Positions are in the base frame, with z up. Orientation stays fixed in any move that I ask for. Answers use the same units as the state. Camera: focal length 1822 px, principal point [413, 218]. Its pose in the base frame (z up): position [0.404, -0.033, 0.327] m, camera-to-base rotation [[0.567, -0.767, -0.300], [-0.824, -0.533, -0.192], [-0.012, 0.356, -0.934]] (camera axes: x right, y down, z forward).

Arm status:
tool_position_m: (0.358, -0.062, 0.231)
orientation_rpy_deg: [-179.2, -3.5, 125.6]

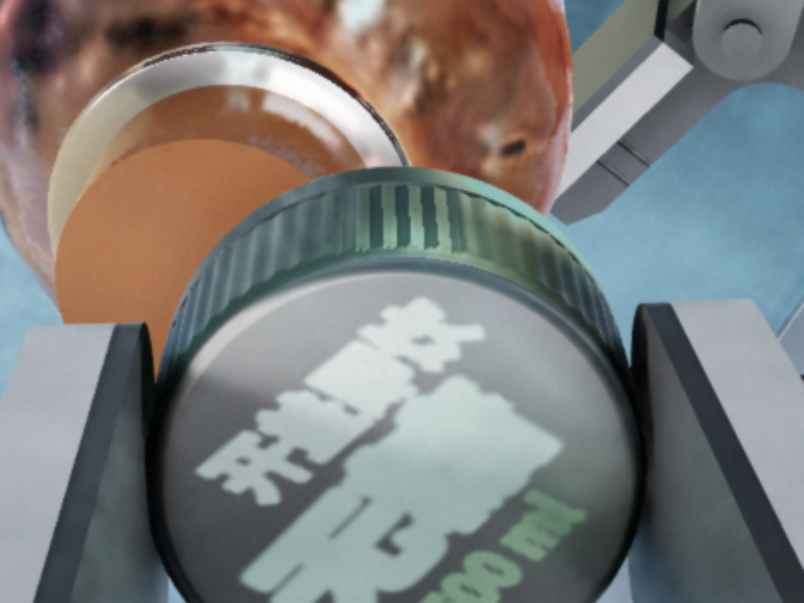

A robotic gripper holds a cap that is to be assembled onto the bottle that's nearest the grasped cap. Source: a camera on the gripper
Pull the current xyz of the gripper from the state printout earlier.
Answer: (0.358, -0.062, 0.231)
